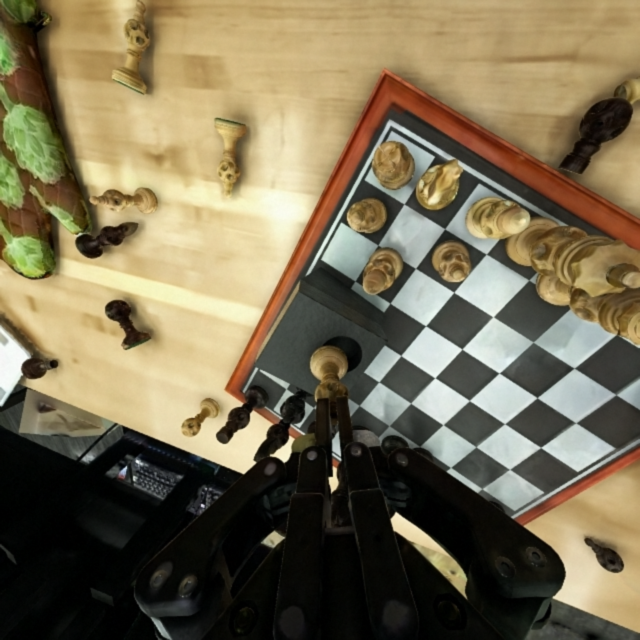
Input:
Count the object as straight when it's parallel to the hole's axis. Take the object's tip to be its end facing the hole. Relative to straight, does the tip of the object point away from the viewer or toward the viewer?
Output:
away

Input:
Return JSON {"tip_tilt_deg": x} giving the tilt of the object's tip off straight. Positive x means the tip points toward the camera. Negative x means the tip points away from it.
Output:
{"tip_tilt_deg": -2.2}

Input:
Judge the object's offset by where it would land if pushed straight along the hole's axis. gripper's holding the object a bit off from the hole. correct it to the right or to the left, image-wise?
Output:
to the right

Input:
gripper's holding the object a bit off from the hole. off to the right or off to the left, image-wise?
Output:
to the left
